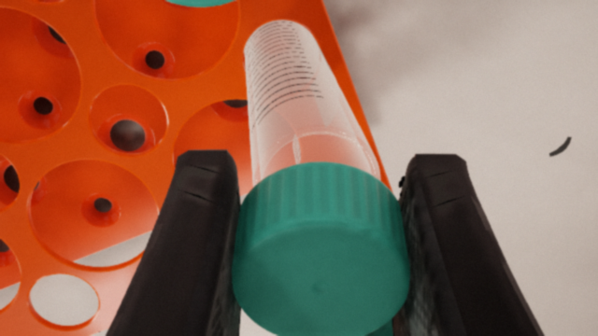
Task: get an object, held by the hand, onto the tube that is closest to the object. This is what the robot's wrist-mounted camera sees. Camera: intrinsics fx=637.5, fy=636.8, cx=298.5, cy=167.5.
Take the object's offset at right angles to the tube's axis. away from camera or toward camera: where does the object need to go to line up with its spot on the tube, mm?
toward camera, 4.7 mm
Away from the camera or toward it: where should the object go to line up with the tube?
Toward it
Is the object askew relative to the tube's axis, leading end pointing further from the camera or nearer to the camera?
Nearer
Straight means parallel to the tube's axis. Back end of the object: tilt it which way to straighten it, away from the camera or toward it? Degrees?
Toward the camera, 10.2°
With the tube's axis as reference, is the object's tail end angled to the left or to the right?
Left
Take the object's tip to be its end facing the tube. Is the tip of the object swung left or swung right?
It's swung right.
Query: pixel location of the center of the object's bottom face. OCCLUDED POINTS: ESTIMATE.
[319, 227]
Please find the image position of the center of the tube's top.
[317, 185]
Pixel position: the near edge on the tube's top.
[302, 127]
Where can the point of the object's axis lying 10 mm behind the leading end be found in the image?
[321, 284]
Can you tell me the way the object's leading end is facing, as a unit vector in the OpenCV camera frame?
[0.01, -0.59, 0.81]
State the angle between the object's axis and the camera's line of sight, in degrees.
41.6 deg
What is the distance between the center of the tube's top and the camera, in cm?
8.3 cm
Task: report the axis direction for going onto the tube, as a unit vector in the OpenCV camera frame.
[-0.09, -0.41, 0.91]
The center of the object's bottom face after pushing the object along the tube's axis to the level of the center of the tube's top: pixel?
[317, 218]
